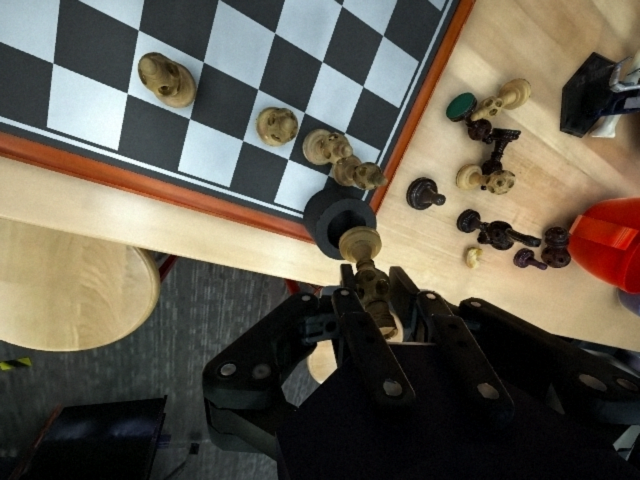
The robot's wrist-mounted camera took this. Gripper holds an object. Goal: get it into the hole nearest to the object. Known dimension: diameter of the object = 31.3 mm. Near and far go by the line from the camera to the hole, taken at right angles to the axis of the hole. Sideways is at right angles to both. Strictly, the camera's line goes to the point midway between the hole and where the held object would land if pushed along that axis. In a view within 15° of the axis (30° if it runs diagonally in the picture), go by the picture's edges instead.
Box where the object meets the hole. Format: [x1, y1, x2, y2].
[250, 160, 470, 380]
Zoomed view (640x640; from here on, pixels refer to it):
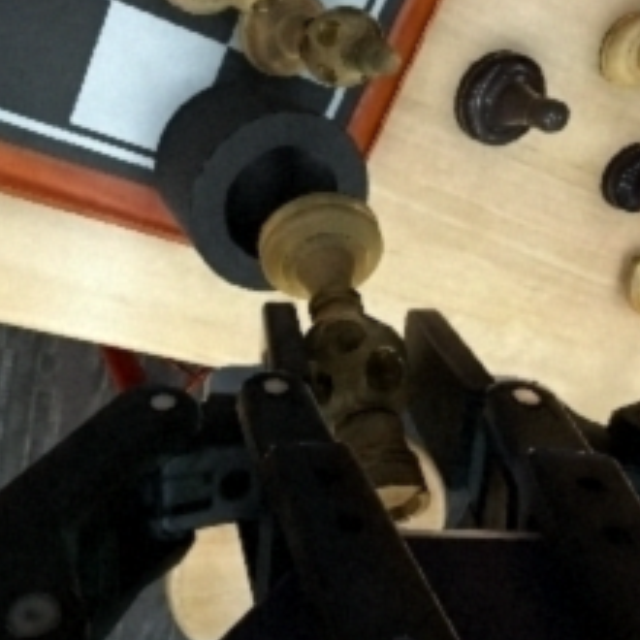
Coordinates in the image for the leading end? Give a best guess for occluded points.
(317, 236)
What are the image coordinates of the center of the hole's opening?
(282, 205)
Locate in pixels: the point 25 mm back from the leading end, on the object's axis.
(336, 307)
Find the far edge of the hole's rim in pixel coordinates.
(321, 239)
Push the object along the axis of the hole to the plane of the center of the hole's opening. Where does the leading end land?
(281, 204)
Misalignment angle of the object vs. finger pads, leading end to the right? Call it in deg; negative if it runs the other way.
-5
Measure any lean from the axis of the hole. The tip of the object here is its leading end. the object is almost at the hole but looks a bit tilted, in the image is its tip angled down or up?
its tip is angled up.
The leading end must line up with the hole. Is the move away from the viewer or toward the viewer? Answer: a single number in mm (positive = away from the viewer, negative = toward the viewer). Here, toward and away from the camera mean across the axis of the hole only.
+1
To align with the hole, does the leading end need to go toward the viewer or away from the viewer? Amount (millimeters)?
1 mm away
